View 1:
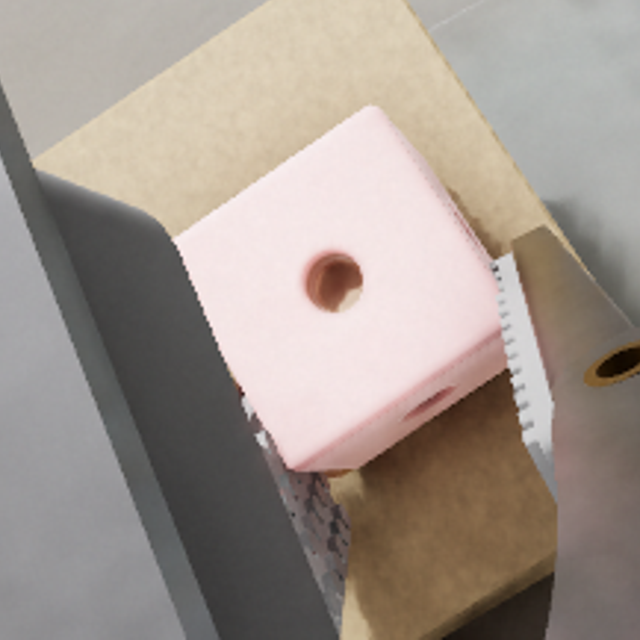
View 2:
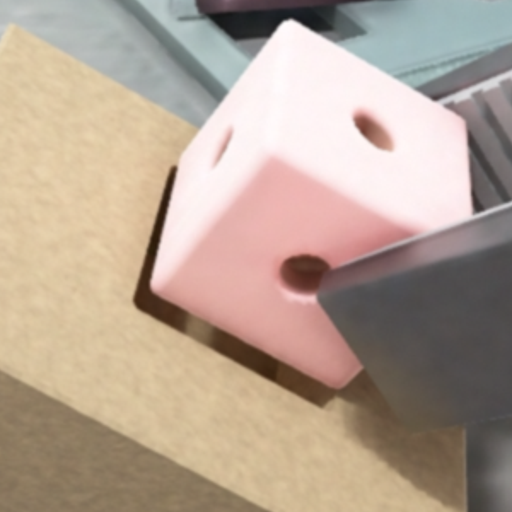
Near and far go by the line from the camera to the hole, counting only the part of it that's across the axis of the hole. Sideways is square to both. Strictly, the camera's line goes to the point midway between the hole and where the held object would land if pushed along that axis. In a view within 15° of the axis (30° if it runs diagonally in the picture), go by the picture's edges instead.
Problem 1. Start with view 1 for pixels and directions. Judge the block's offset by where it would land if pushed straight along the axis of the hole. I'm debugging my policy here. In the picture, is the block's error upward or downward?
Upward

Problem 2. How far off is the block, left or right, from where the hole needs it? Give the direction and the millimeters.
2.4 mm right

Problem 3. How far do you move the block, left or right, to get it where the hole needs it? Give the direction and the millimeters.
2.4 mm left

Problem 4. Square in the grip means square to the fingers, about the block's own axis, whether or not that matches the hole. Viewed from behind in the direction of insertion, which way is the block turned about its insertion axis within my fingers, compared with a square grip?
Anticlockwise
